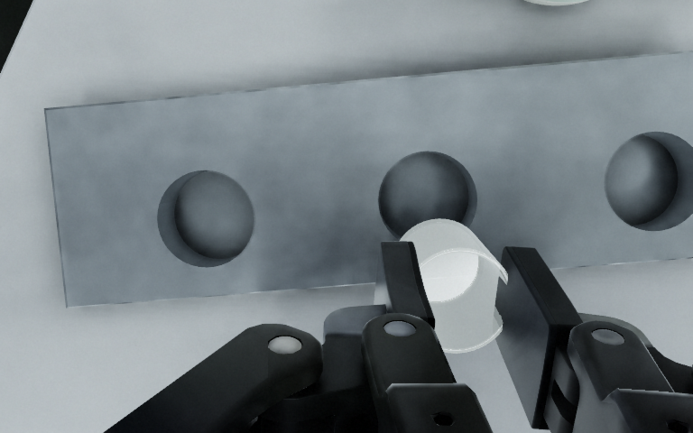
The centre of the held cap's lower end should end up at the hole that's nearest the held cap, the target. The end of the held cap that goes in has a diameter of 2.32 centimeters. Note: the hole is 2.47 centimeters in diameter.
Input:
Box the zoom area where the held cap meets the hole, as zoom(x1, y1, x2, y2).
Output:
zoom(260, 53, 640, 433)
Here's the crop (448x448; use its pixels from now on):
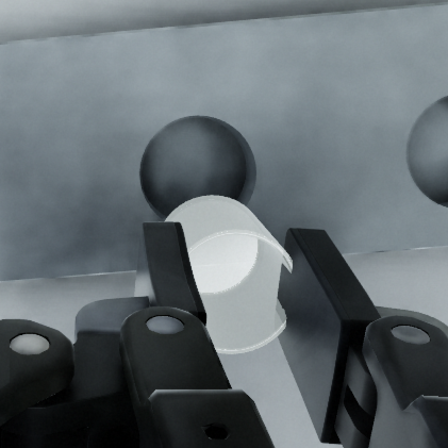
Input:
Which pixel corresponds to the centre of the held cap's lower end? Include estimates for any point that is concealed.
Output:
(209, 246)
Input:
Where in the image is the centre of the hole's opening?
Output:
(197, 173)
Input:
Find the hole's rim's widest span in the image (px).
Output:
117
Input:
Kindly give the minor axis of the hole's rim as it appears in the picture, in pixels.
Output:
115
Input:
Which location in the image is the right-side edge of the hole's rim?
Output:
(256, 173)
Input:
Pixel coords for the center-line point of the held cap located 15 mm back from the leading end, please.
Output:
(221, 269)
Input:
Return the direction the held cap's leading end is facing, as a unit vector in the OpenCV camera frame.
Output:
[-0.04, -0.24, 0.97]
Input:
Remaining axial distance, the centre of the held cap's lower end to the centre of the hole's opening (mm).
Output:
Hard to tell when looking along the axis: probably 0 to 17 mm. A look from the side would settle it.
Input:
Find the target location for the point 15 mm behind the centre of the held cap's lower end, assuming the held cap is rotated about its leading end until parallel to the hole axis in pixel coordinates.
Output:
(216, 256)
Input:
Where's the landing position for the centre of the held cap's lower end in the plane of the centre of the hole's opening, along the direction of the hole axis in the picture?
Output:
(207, 243)
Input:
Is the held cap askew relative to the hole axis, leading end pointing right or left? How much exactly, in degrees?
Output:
4.2 degrees left
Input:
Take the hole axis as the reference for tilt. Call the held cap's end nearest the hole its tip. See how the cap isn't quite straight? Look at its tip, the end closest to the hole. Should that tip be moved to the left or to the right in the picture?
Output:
Right
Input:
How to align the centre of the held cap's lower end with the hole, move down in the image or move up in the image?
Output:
Up
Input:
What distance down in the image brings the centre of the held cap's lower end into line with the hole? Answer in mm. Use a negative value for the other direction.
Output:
-15.0
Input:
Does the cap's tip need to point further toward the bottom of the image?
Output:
Yes
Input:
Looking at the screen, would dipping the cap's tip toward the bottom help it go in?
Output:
Yes
